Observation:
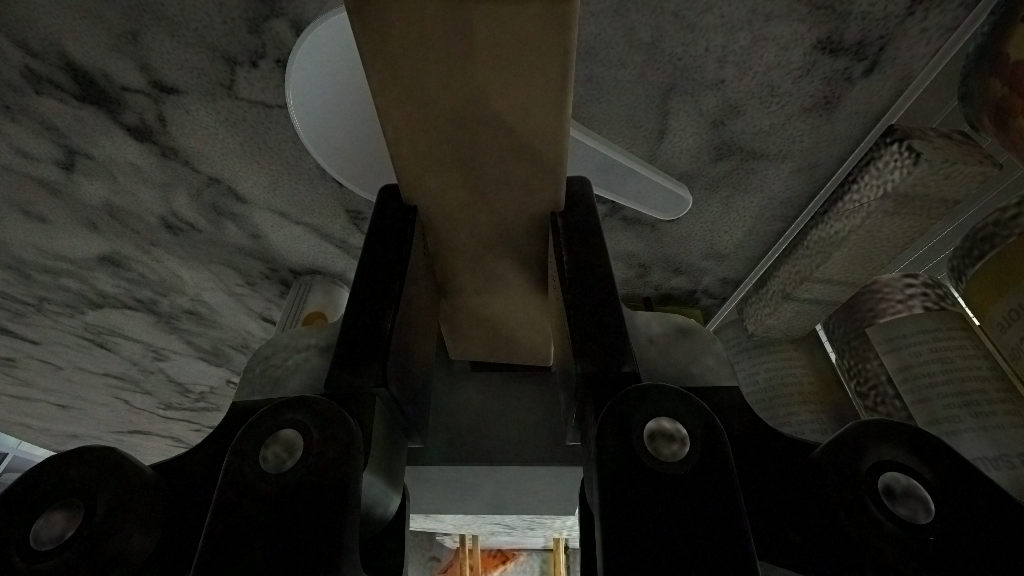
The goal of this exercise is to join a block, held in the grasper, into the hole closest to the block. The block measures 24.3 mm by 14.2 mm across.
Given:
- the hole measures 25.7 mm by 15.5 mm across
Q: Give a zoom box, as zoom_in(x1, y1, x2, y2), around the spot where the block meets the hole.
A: zoom_in(210, 0, 760, 550)
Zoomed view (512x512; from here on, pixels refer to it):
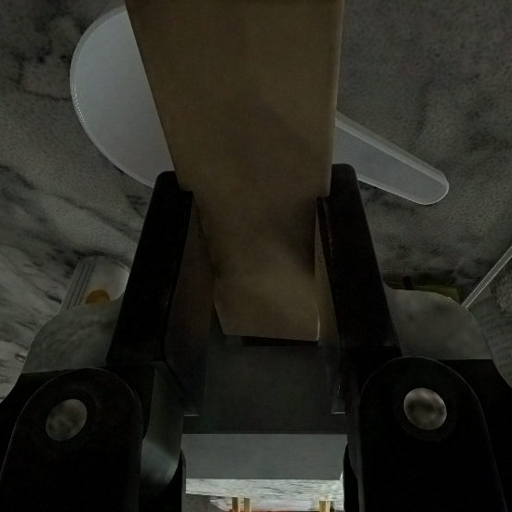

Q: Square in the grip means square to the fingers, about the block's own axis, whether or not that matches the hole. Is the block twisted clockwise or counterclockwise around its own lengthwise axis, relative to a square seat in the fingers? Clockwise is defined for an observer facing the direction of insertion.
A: Clockwise

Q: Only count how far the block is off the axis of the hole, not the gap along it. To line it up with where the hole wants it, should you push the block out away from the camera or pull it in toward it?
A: Push out

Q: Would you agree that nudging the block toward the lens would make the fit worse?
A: Yes

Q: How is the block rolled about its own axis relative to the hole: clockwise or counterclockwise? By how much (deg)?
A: Clockwise, 5°

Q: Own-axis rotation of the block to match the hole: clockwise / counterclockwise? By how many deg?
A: Counterclockwise, 5°

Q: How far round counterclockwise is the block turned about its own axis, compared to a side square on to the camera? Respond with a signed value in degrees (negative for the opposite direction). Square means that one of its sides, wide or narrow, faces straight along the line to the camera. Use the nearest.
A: -11

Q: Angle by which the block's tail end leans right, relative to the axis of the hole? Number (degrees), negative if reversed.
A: 1

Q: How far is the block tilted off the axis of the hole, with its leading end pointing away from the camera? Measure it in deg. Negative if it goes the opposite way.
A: -1

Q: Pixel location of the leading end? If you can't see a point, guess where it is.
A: (273, 315)

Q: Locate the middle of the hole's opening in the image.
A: (274, 320)

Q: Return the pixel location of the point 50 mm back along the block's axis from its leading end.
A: (257, 154)

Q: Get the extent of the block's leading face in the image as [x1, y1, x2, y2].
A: [222, 290, 321, 342]

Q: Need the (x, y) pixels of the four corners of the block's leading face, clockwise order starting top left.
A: (232, 290), (321, 296), (318, 342), (222, 335)

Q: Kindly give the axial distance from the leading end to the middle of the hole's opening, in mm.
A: 6 mm

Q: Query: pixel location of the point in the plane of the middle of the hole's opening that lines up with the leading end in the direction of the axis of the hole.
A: (274, 325)
